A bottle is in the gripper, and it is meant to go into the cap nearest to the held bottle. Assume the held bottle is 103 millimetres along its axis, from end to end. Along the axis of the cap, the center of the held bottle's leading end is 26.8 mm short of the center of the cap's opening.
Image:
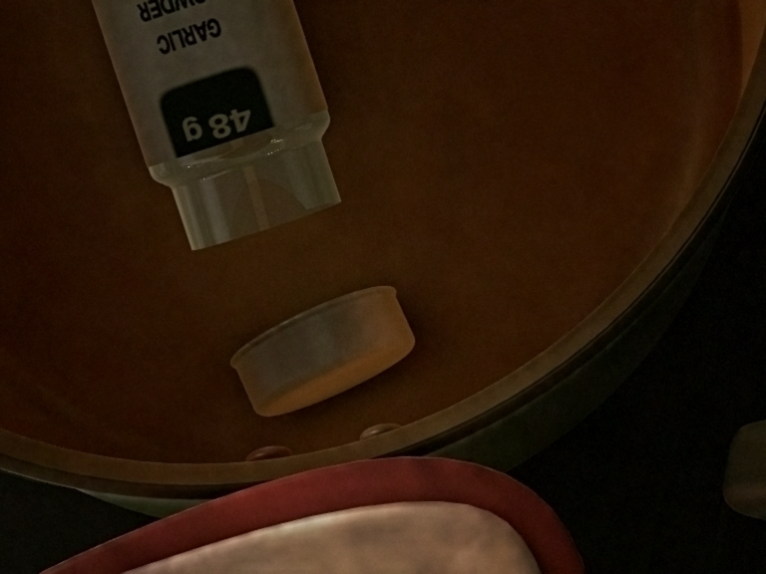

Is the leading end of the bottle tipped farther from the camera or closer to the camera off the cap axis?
farther

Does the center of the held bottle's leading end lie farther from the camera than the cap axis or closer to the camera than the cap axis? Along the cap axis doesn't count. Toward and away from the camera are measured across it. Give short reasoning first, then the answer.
Leading end at (266, 225), cap at (313, 326)
Gap along the axis ≈ 26.8 mm
Pushed straight in, it lands at (314, 330)
Its miss has a component of 4.5 px farther from the camera
Scale that way ≈ 0.77 px/mm
Offset = 4.5 / 0.77 = 5.8 mm
So: farther

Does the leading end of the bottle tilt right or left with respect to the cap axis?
left
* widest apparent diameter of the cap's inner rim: 174 px
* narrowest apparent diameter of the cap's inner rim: 30 px
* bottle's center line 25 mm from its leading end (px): (232, 121)
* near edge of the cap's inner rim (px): (306, 311)
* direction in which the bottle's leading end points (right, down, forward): [0.31, 0.95, 0.08]
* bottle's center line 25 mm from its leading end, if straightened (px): (222, 129)
